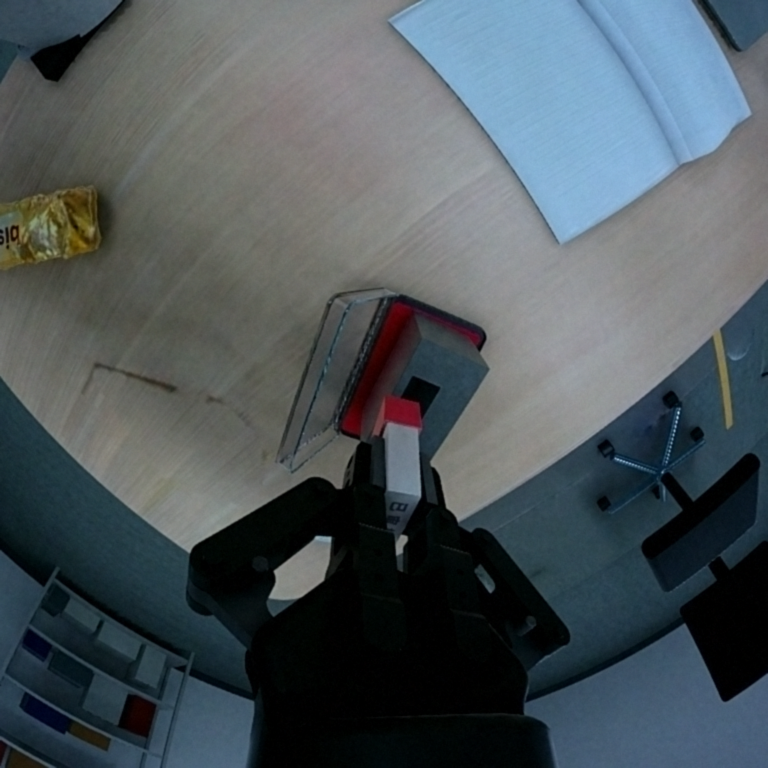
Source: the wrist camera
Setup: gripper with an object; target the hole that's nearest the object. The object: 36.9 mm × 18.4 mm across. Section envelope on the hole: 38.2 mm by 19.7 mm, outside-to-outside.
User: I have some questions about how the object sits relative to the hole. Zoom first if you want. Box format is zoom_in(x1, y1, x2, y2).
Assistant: zoom_in(240, 310, 530, 600)
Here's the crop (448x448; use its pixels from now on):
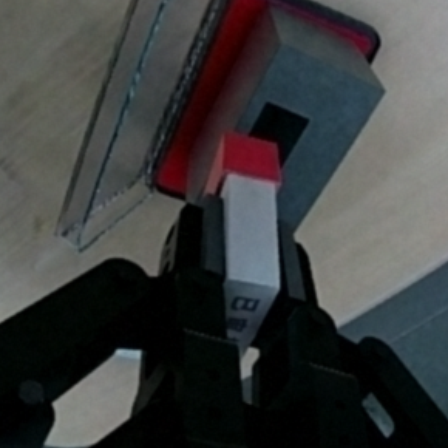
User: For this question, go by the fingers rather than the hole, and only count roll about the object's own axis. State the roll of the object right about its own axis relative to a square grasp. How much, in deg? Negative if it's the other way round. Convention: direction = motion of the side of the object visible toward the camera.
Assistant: -9.0
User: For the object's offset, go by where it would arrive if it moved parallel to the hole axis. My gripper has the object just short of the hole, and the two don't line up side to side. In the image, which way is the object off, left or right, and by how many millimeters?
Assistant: Left, 13 mm
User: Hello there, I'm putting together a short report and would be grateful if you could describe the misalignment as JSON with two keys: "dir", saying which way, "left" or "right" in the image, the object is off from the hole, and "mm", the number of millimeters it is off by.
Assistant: {"dir": "left", "mm": 13}
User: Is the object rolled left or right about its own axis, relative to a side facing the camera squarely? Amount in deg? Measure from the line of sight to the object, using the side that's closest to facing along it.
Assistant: Right, 16.3 deg
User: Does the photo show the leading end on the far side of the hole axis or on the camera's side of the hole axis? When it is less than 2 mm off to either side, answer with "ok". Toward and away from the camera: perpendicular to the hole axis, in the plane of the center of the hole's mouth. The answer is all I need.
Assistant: Camera's side
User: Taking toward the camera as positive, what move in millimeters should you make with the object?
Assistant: -9 mm
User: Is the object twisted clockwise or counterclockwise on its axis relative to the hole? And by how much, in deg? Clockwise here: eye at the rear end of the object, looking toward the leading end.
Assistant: Counterclockwise, 9.5 deg
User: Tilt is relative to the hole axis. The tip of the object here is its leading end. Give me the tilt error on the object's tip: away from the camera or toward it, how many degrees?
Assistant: Toward the camera, 3.0°
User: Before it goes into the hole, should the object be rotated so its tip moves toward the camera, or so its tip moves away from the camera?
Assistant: It should be rotated so its tip moves away from the camera.
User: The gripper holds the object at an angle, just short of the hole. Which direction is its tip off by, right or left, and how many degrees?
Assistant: Right, 2.5 degrees
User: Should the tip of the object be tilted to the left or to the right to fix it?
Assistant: The tip should be tilted to the left.
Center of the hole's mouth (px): (266, 148)
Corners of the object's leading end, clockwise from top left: (224, 130), (277, 143), (245, 223), (197, 212)
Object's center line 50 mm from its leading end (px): (235, 285)
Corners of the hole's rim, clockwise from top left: (266, 101), (310, 119), (266, 192), (224, 176)
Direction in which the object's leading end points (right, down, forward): [0.02, -0.50, 0.86]
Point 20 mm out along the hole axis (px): (271, 175)
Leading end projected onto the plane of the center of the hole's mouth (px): (232, 132)
